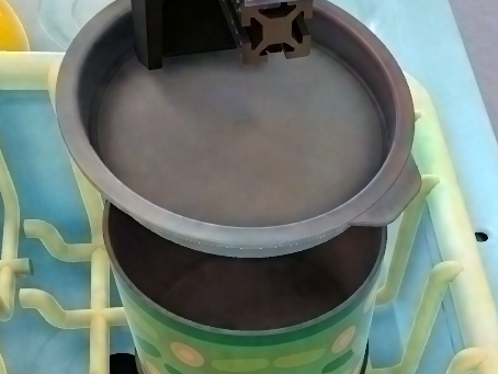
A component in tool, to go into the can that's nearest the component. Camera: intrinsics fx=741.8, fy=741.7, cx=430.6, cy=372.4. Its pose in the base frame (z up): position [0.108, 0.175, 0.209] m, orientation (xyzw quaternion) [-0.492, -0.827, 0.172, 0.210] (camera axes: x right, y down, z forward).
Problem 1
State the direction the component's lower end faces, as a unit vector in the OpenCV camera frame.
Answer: [-0.20, 0.41, 0.89]
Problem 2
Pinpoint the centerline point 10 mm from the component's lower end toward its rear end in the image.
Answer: [243, 97]
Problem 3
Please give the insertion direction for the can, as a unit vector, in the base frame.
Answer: [0.00, 0.00, -1.00]
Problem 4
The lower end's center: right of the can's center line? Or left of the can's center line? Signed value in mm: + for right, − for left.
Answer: 0
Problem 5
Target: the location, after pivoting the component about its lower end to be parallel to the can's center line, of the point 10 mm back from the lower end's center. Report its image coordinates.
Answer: [243, 93]
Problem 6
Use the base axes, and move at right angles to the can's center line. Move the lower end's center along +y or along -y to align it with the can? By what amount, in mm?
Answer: 0 mm
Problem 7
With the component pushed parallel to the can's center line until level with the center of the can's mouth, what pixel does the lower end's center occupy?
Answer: [249, 220]
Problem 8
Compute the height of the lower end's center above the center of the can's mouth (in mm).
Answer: 26
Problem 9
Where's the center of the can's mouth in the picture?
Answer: [250, 219]
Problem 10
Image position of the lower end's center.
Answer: [245, 134]
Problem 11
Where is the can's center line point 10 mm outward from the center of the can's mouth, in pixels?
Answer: [249, 189]
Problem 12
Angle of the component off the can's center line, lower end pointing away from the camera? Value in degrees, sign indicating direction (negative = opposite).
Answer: 5
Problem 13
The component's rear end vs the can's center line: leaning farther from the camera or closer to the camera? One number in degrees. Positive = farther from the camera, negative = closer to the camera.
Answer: -5
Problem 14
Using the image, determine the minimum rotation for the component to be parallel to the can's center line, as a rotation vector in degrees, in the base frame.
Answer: [3, -4, 0]
